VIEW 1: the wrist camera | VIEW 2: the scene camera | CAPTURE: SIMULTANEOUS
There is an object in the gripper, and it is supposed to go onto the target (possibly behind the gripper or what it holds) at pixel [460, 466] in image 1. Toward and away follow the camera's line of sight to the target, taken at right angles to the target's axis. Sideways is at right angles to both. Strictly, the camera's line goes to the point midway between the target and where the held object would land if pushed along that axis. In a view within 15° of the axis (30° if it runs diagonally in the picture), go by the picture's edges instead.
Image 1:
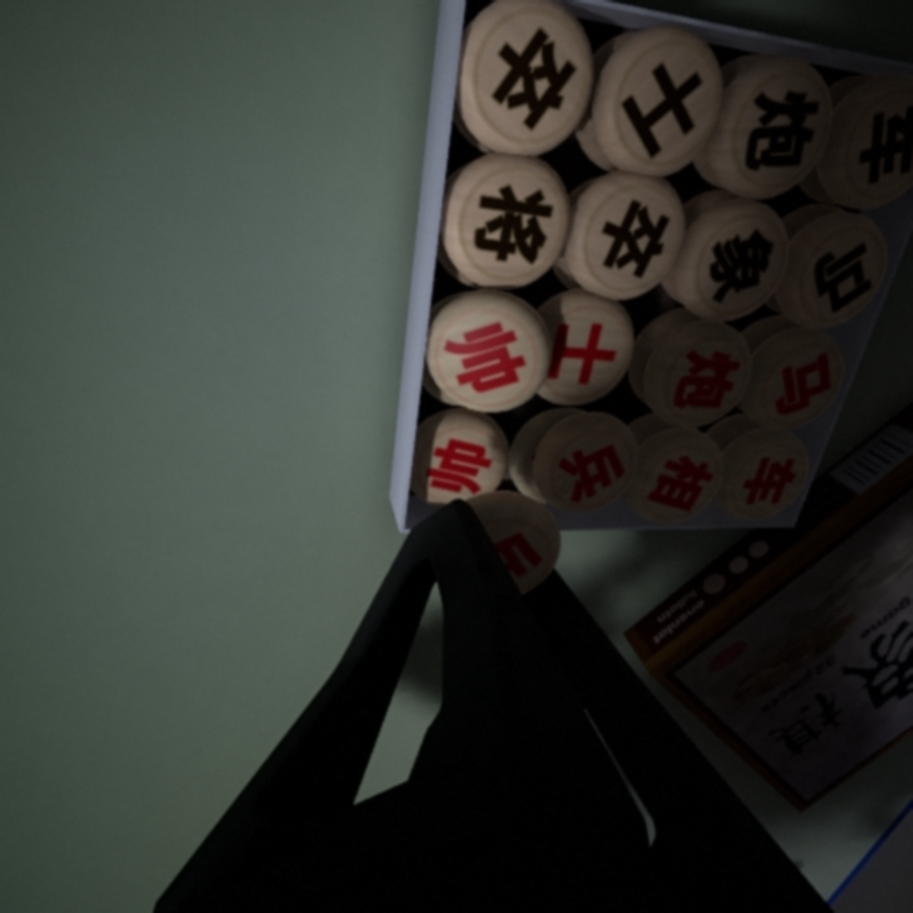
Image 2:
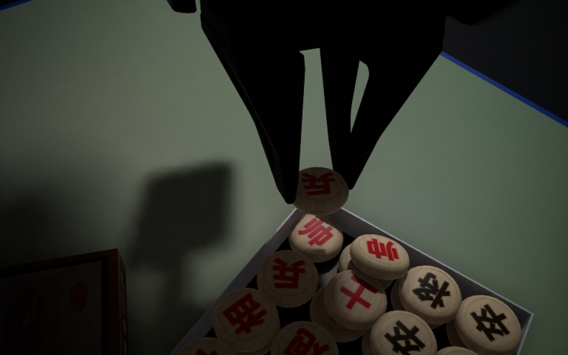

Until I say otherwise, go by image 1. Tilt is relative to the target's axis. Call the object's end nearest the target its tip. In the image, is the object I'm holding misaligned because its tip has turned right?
Yes

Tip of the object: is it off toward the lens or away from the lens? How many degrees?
Toward the lens, 4°

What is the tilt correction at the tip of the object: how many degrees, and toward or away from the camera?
4° away from the camera

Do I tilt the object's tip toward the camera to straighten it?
No.

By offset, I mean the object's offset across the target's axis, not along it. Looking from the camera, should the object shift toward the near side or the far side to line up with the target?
Near side

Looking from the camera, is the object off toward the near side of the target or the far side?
Far side
